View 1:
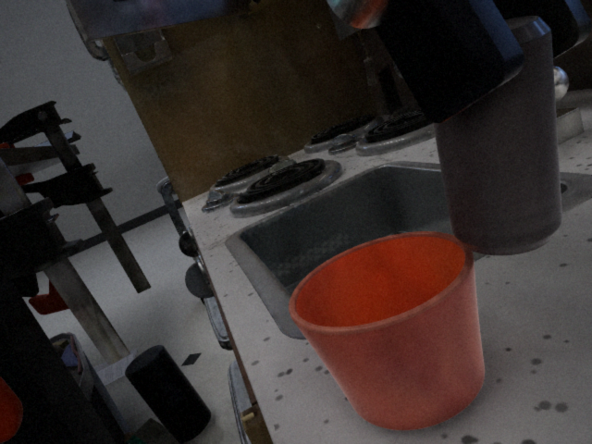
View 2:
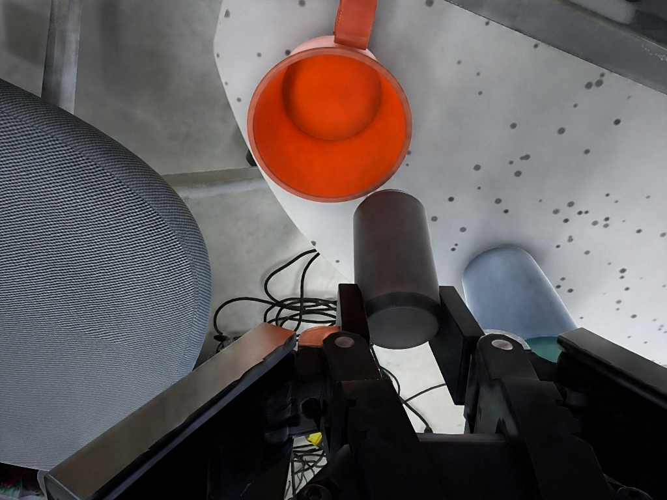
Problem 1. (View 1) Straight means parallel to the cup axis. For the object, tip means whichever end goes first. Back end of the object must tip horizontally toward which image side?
Left
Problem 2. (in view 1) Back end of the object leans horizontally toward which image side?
Right
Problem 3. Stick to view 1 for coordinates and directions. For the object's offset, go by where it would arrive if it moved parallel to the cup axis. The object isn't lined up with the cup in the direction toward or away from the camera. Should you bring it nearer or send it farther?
Farther
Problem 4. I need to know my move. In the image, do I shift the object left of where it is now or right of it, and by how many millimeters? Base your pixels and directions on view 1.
Left of it, 38 mm
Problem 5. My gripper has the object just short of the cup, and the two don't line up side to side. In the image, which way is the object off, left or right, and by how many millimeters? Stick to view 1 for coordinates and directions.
Right, 38 mm
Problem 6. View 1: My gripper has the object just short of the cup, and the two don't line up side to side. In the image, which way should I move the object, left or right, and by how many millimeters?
Left, 38 mm
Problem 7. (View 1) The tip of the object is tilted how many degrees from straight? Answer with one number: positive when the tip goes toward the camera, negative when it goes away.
-6°
